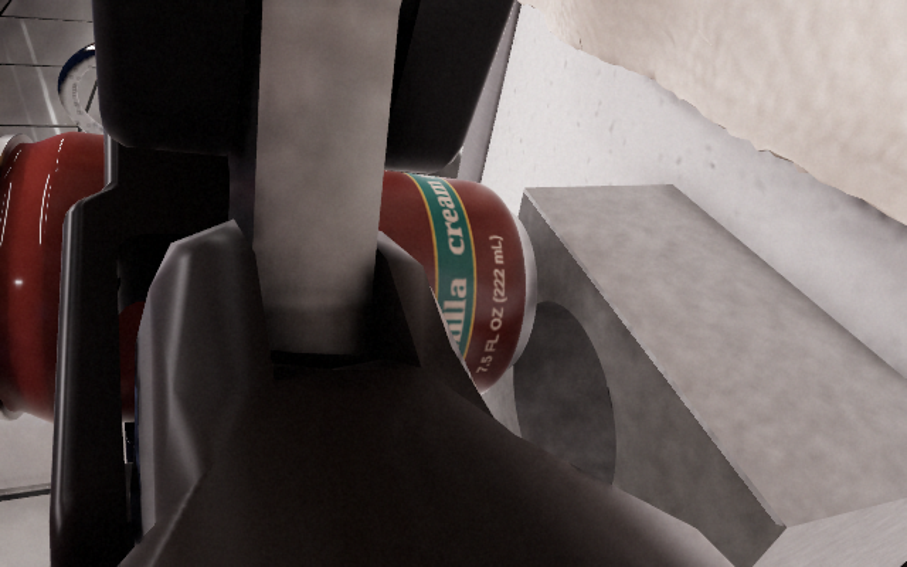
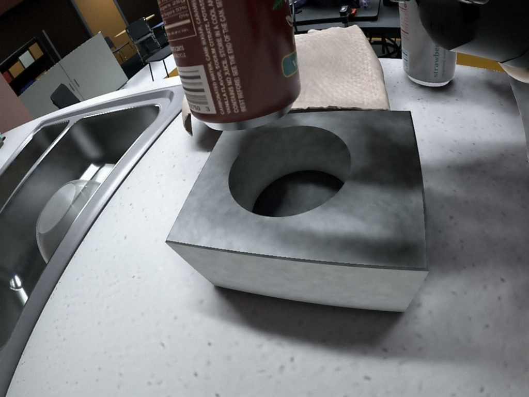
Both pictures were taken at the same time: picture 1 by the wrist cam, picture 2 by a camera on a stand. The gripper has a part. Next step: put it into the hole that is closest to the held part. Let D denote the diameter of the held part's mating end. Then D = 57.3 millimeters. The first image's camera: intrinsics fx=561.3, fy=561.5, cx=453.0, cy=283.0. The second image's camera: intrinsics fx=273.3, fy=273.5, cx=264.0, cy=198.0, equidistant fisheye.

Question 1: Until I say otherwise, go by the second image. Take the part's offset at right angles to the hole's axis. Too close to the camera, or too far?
Too far.

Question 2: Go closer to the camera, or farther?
Closer.

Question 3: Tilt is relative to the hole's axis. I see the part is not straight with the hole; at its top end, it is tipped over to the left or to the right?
It is tipped to the right.

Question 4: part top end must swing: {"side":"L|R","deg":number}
{"side":"L","deg":8}

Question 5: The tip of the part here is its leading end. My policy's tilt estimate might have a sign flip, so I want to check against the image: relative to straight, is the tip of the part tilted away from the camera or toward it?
The tip is tilted toward the camera.

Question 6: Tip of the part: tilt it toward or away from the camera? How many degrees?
Away, 7°

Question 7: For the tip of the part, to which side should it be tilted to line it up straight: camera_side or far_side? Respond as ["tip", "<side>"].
["tip", "far_side"]

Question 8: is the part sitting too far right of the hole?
no

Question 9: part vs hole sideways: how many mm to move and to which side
8.8 mm, right

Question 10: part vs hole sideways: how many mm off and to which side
8.8 mm, left
